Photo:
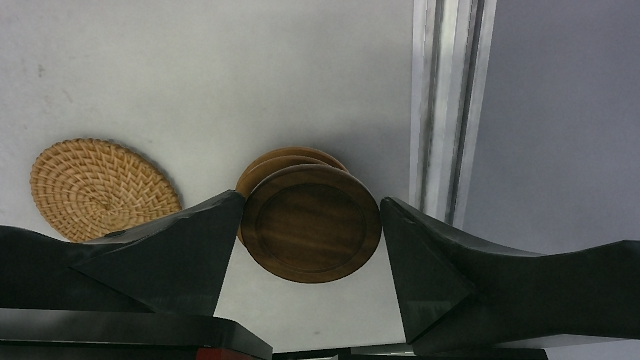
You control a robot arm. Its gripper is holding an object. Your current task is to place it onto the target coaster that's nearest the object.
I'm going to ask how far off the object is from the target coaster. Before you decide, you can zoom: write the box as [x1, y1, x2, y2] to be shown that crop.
[150, 60, 440, 350]
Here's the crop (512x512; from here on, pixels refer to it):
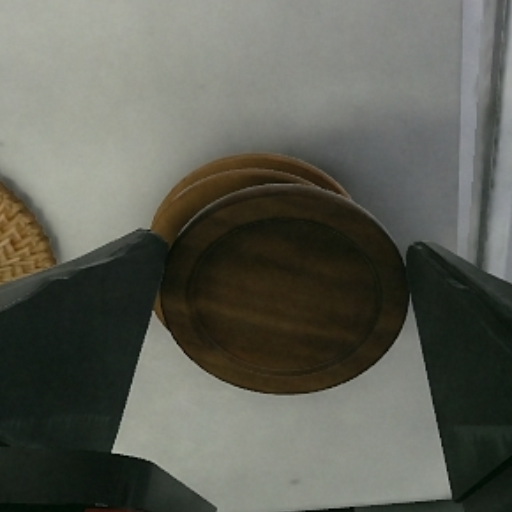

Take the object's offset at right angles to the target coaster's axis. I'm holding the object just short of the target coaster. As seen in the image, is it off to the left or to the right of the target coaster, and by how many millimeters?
To the right, 11.0 mm

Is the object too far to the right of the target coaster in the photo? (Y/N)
Y

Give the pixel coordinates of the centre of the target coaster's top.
(257, 283)

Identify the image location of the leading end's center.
(285, 293)

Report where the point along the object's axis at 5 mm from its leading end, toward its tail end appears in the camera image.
(284, 301)

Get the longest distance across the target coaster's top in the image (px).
231 px

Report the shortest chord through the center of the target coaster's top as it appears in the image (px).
196 px

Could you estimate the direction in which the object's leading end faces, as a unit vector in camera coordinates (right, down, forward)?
[0.00, -0.43, 0.90]

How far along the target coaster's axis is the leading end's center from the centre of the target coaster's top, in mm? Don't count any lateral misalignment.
7.8 mm

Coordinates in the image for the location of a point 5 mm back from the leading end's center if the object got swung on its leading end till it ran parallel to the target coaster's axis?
(284, 301)

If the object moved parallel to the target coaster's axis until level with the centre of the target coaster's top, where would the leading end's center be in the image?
(285, 282)
